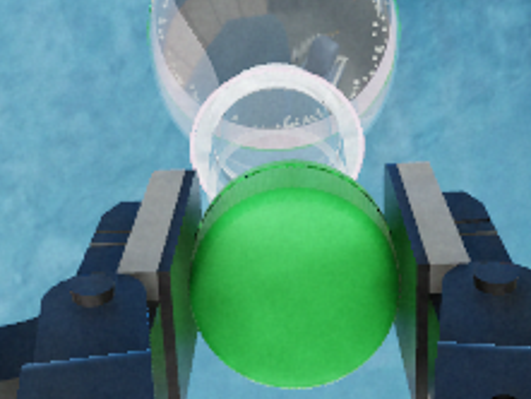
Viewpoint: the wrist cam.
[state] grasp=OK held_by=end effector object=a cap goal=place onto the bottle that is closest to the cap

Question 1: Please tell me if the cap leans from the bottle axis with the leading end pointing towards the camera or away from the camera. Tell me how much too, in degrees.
Away, 13 degrees
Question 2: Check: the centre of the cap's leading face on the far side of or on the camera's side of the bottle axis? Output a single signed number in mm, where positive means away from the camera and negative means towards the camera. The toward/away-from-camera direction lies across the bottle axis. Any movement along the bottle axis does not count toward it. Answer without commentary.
-0.1
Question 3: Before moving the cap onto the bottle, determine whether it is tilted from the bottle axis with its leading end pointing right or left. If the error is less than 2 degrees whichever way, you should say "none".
none
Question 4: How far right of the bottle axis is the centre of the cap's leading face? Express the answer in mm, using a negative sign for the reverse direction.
+2.1
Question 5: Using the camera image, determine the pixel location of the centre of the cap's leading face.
x=293, y=255
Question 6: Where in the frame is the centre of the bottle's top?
x=278, y=190
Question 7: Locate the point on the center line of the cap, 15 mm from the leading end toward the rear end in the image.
x=294, y=289
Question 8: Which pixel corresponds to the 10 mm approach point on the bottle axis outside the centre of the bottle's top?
x=278, y=219
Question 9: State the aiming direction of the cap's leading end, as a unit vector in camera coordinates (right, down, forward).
[0.00, -0.19, 0.98]
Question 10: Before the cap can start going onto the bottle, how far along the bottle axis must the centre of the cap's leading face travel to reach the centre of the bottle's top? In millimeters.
21.4 mm
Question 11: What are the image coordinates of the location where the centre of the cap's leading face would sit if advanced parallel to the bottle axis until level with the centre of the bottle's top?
x=289, y=189
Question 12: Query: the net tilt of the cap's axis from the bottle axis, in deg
13 degrees
